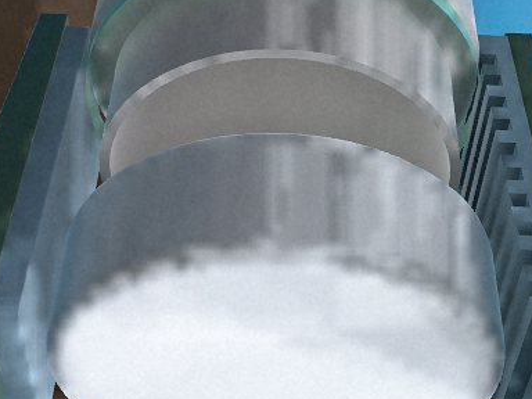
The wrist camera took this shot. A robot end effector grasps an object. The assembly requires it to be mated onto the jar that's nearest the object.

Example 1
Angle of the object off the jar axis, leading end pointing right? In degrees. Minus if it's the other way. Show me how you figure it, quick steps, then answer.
Leading end at (278, 263)
10 mm back along its center line: (275, 337)
If it were straight, that would be at (275, 336)
The difference has a component of 0.4 px right
At about 8.78 px/mm, that's 0.4 / 8.78 = 0.0 mm
Its tail end leans asin(0.0 / 10) = 0° that way
Answer: 0

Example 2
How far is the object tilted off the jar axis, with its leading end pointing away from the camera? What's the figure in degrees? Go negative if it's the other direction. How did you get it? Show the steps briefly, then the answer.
Leading end at (278, 263)
10 mm back along its center line: (275, 337)
If it were straight, that would be at (275, 336)
The difference has a component of 0.9 px away from the camera
At about 4.57 px/mm, that's 0.9 / 4.57 = 0.2 mm
Its tail end leans asin(0.2 / 10) = 1° that way, so its leading end points toward the camera
Answer: -1

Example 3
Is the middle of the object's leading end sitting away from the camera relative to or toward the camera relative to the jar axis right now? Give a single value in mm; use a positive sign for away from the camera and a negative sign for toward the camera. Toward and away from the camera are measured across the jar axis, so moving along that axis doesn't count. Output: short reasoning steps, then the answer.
Leading end at (278, 263), jar at (279, 180)
Gap along the axis ≈ 6.8 mm
Pushed straight on, it lands at (279, 218)
Its miss has a component of 38.2 px away from the camera
Scale that way ≈ 5.08 px/mm
Offset = 38.2 / 5.08 = 7.5 mm
Answer: 7.5
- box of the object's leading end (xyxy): [67, 126, 490, 364]
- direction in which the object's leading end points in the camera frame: [0.02, -0.75, 0.66]
